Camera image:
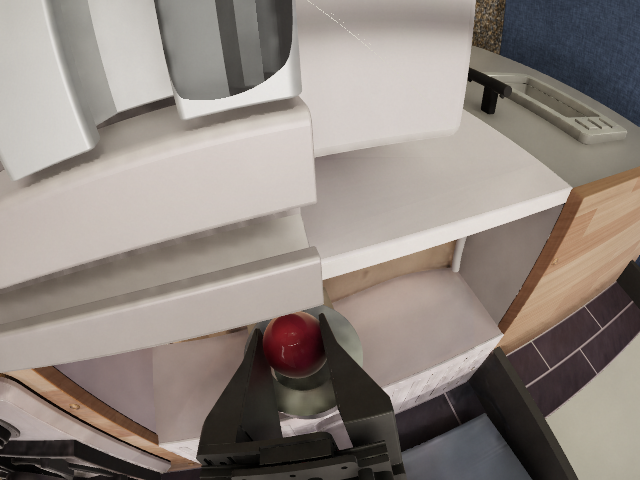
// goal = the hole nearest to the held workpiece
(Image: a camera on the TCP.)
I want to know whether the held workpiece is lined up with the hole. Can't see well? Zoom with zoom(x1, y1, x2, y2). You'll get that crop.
zoom(220, 290, 350, 420)
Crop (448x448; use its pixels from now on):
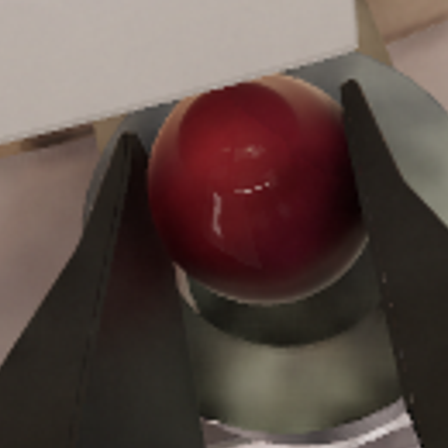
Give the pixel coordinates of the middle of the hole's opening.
[284, 227]
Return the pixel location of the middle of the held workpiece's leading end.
[268, 199]
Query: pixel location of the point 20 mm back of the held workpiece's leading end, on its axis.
[253, 169]
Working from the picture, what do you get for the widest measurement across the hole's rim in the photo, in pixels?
244
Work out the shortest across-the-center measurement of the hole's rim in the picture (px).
230
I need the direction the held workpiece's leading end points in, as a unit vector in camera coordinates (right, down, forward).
[0.06, 0.55, 0.83]
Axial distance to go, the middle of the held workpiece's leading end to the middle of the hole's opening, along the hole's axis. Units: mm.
Unclear when looking along the axis: about 0 to 8 mm. A look from the side would settle it.
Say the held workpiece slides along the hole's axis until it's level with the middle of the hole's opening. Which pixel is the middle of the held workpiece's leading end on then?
[268, 201]
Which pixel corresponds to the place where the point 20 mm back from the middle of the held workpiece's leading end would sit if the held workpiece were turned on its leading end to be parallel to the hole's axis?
[257, 167]
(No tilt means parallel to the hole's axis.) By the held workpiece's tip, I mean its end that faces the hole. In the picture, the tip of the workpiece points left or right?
right
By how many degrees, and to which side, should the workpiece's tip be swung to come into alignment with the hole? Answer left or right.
2 degrees, left
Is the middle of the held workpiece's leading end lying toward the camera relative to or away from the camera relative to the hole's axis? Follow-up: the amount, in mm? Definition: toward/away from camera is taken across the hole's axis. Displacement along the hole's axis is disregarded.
6 mm away
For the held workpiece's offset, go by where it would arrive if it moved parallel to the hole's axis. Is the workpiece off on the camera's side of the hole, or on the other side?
the other side
